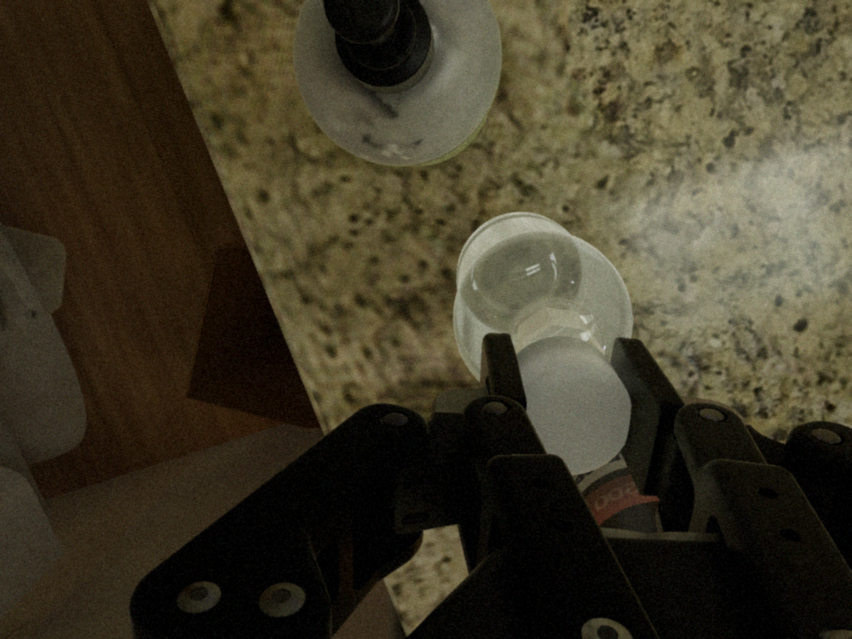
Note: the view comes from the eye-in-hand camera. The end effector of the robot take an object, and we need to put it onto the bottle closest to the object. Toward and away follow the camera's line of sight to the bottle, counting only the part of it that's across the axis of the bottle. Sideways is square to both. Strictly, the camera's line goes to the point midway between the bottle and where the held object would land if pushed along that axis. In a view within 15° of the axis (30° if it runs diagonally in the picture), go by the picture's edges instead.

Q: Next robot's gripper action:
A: Tilt the object's rear end 5° towards the camera, pivoting on its leading end. Move the object 3.8 mm right and 2.3 mm towards the camera. Then push it straight on.
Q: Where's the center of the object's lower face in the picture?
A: [557, 389]
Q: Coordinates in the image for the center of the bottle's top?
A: [561, 361]
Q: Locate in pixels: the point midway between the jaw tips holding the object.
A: [556, 370]
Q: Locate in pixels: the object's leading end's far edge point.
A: [578, 436]
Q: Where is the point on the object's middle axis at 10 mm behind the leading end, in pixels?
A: [564, 406]
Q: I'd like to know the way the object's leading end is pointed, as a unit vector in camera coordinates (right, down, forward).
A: [0.02, -0.30, 0.96]
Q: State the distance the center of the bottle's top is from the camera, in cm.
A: 18.3 cm
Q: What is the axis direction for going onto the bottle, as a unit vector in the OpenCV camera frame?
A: [0.06, -0.23, 0.97]
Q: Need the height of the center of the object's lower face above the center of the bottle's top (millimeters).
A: 12.6
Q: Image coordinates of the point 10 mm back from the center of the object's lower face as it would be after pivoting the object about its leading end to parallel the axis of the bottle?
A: [563, 403]
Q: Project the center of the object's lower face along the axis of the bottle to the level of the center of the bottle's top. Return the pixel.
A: [551, 374]
